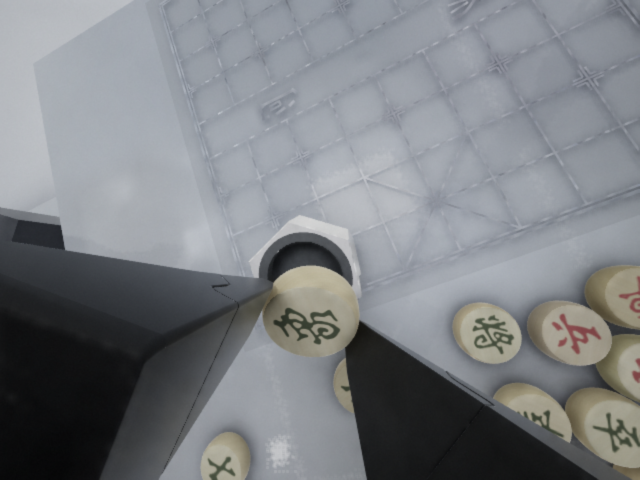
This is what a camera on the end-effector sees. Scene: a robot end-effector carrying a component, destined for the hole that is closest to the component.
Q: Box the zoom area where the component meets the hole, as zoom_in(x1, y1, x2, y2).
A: zoom_in(200, 200, 400, 400)
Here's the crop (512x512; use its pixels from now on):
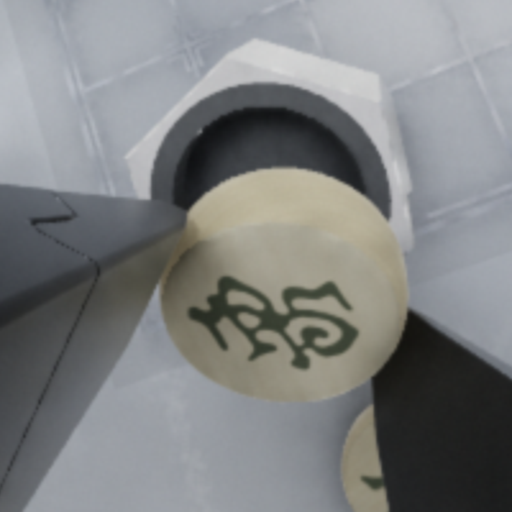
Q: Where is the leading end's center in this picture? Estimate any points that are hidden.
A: x=288, y=257
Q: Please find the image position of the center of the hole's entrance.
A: x=268, y=202
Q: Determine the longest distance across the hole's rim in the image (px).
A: 197
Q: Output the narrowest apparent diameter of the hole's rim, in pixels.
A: 182
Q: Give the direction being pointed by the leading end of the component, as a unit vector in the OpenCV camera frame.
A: [0.07, -0.42, 0.90]
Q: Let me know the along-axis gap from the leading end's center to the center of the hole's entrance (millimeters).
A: 19.8
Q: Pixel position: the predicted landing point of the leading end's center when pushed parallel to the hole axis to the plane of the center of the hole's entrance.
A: x=302, y=209
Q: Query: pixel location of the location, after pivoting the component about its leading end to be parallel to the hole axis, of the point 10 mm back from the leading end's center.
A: x=279, y=290
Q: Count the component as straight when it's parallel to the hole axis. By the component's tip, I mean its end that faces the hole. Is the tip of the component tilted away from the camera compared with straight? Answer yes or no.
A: no
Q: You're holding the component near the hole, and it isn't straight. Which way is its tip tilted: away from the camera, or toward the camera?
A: toward
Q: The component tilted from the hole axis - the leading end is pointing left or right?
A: Left
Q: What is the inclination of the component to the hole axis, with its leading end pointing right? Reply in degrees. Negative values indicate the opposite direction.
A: -6
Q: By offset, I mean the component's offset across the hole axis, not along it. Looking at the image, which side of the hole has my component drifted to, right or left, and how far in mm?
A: Right, 6.8 mm
